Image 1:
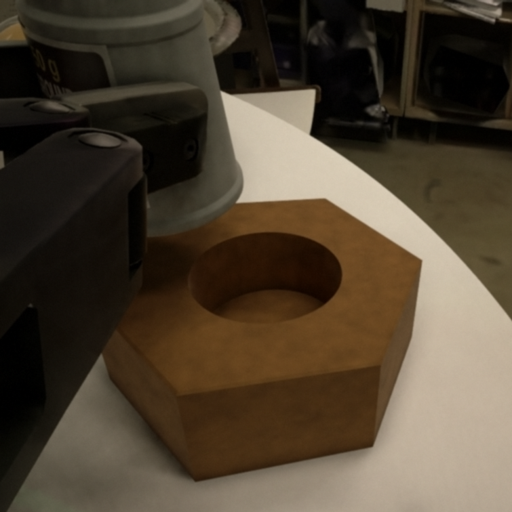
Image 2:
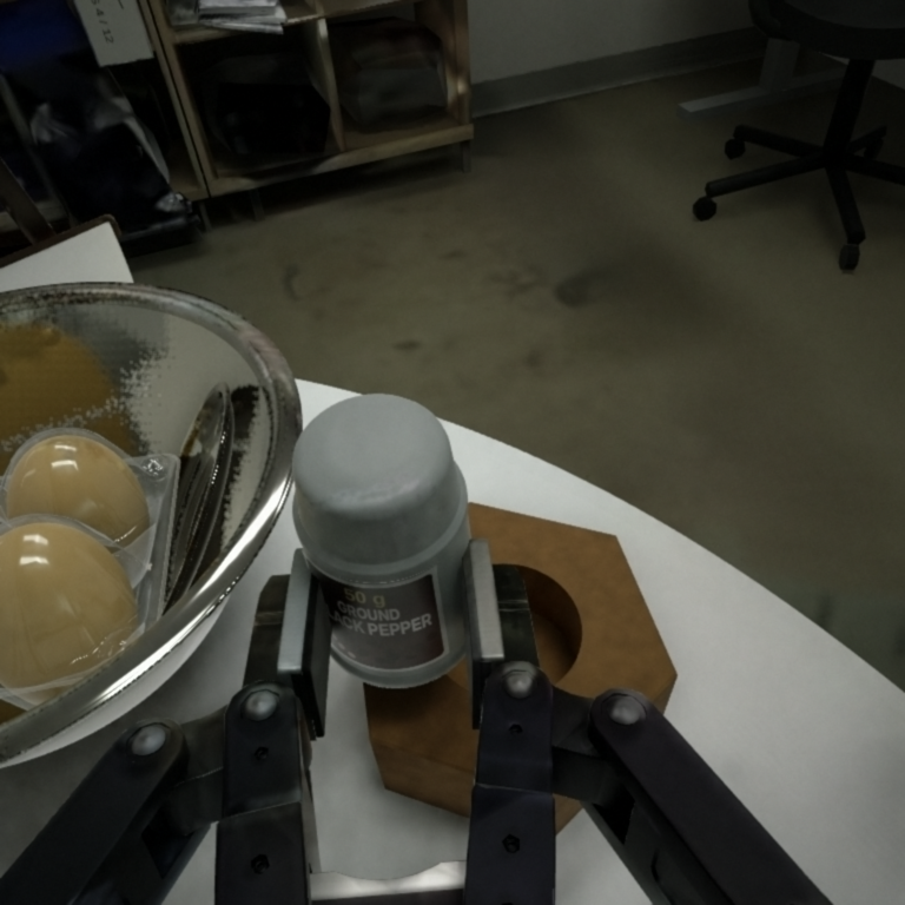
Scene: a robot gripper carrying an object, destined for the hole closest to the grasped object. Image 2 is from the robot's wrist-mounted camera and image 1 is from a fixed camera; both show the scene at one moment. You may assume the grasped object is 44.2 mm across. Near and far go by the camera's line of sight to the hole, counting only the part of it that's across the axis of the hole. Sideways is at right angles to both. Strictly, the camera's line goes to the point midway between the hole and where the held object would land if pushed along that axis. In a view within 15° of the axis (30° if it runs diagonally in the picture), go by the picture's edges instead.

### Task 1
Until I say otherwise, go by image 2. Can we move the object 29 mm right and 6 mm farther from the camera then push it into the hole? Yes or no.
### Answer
No. Swing the object's tail end 5° farther from the camera, pivoting on its bottom. Then make that move, and push it straight in.
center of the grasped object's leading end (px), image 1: [163, 189]
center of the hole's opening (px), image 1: [267, 273]
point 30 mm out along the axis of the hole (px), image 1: [261, 187]
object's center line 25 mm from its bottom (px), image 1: [142, 108]
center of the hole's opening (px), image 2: [505, 626]
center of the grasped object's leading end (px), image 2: [401, 609]
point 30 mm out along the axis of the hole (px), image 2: [505, 568]
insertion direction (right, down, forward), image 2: [0.05, 0.69, 0.72]
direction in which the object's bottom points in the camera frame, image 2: [0.03, 0.63, 0.78]
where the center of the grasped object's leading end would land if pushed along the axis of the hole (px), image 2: [409, 652]
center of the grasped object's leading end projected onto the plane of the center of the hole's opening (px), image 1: [175, 256]

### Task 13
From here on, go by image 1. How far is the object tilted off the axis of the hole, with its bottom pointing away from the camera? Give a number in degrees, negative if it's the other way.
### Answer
4

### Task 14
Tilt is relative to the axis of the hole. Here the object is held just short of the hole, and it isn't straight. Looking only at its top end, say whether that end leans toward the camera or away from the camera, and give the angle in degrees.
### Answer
Toward the camera, 4°

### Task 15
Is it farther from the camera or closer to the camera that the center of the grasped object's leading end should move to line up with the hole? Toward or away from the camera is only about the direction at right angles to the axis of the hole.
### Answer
closer

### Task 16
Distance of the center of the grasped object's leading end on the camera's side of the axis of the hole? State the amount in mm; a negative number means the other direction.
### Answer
-14
